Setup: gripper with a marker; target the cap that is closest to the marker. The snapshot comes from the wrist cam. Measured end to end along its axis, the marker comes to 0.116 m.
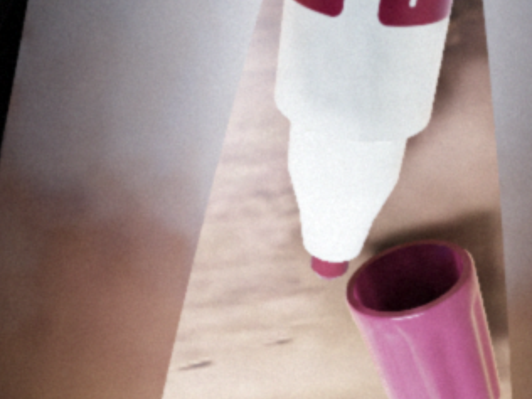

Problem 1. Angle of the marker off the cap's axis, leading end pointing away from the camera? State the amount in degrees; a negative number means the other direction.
11
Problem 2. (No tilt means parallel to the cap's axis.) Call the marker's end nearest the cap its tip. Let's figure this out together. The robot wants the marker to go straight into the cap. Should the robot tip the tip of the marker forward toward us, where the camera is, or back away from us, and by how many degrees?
Forward toward us, 11 degrees.
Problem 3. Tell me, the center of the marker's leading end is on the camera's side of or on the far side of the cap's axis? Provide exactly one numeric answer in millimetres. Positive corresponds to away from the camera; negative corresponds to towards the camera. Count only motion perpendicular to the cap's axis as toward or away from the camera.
2.3
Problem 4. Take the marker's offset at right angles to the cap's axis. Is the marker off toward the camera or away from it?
away
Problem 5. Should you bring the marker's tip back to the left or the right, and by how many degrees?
The right, 23°
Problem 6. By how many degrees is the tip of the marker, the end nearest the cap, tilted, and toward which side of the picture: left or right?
23° to the left
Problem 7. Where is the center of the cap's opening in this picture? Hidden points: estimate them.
(408, 276)
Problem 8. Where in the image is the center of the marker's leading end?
(327, 274)
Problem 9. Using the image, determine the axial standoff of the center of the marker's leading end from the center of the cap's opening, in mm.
2.7
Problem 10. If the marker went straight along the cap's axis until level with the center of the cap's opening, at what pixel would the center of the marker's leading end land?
(334, 291)
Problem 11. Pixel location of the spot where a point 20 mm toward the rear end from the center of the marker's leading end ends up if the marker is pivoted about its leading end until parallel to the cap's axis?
(275, 134)
